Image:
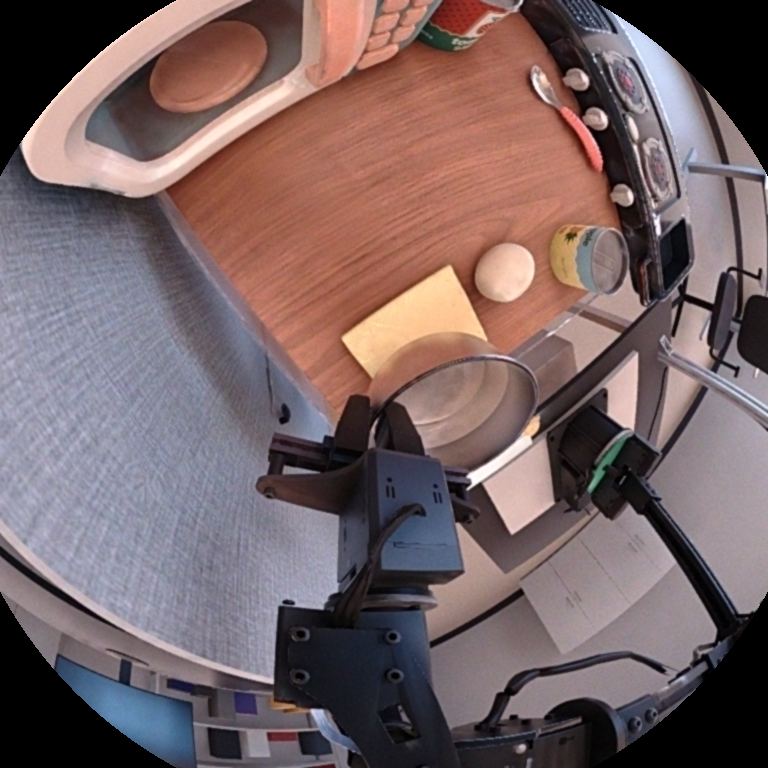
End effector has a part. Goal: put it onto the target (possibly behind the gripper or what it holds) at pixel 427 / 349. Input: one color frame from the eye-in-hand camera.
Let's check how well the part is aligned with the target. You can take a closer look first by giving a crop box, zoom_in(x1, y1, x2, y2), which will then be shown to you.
zoom_in(270, 230, 540, 500)
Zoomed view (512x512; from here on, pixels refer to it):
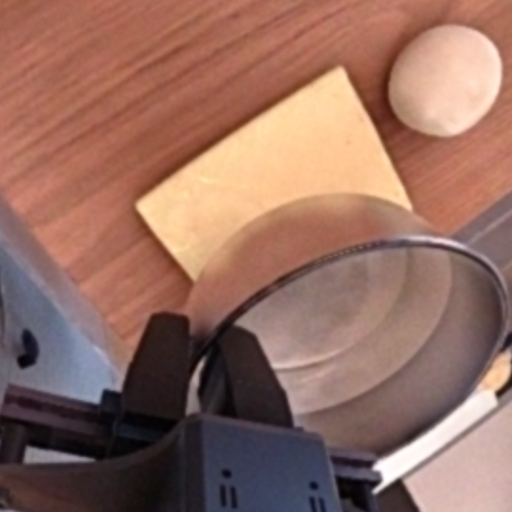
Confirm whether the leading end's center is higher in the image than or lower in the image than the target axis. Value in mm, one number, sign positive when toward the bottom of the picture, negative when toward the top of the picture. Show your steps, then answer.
Leading end at (308, 292), target at (298, 226)
Gap along the axis ≈ 43.7 mm
Pushed straight on, it lands at (270, 249)
Its miss has a component of 20.8 px toward the bottom of the picture
Scale that way ≈ 2.08 px/mm
Offset = 20.8 / 2.08 = 10.0 mm
Final answer: +10.0
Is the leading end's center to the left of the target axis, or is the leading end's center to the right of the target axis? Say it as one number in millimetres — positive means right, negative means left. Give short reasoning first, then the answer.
Leading end at (308, 292), target at (298, 226)
Gap along the axis ≈ 43.7 mm
Pushed straight on, it lands at (270, 249)
Its miss has a component of 26.5 px left
Scale that way ≈ 2.09 px/mm
Offset = 26.5 / 2.09 = 12.7 mm
Final answer: -12.7
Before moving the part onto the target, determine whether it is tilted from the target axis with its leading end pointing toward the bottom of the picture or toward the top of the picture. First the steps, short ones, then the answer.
Leading end at (308, 292)
30 mm back along its center line: (335, 348)
If it were straight, that would be at (341, 330)
The difference has a component of 18.6 px toward the bottom of the picture
At about 2.51 px/mm, that's 18.6 / 2.51 = 7.4 mm
Its back end leans asin(7.4 / 30) = 14° that way, so its leading end points toward the top of the picture
Final answer: Up
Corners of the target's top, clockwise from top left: (132, 208), (345, 65), (428, 244), (254, 367)
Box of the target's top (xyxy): [132, 65, 428, 367]
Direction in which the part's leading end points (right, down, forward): [-0.21, -0.64, 0.74]
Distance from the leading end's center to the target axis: 16.1 mm
